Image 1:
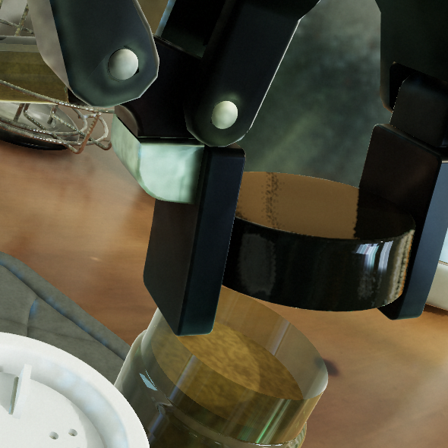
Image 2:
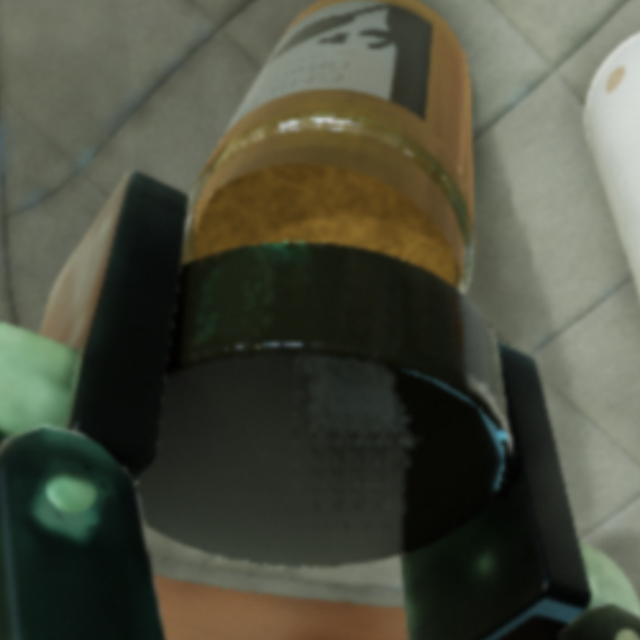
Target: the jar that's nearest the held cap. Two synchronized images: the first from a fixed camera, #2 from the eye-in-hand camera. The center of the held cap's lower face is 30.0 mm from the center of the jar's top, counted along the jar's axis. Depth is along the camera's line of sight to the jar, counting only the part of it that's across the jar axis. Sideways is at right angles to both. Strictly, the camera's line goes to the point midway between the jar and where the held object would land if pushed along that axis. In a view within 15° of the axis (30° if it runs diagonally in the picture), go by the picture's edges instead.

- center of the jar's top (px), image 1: (227, 367)
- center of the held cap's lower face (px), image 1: (293, 263)
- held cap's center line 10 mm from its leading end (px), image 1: (300, 217)
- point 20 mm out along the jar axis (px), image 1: (265, 293)
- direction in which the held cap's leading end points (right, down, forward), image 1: [-0.10, 0.97, 0.24]
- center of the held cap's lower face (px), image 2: (303, 377)
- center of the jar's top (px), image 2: (322, 266)
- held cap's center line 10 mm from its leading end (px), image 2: (300, 450)
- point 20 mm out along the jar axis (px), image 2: (300, 346)
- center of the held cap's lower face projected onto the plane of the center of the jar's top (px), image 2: (335, 250)
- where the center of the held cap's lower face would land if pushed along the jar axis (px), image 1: (233, 377)
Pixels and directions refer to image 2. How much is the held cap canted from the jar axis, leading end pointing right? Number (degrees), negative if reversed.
-10
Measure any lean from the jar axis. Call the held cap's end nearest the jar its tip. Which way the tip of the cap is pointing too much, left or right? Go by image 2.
It points too much to the left.
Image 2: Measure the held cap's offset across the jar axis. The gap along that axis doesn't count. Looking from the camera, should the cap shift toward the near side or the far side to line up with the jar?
Far side
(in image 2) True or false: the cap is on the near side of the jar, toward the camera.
True
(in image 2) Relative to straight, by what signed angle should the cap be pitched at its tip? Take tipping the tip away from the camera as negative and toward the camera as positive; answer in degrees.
-14°
